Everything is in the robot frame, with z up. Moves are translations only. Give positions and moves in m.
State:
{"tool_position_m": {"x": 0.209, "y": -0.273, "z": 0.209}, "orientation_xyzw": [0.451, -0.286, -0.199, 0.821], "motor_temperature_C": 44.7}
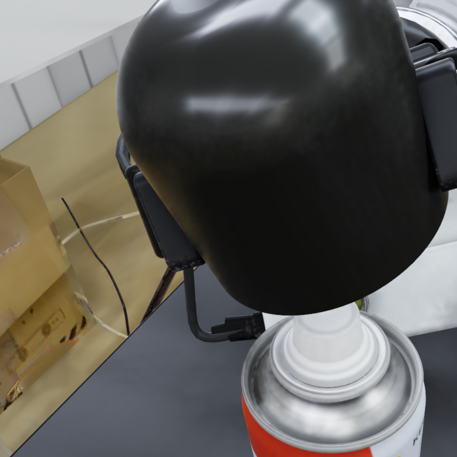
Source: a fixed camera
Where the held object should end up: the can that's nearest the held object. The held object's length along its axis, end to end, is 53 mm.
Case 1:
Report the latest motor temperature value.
44.7 C
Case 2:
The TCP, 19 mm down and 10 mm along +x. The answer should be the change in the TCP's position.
{"x": 0.010, "y": 0.000, "z": -0.019}
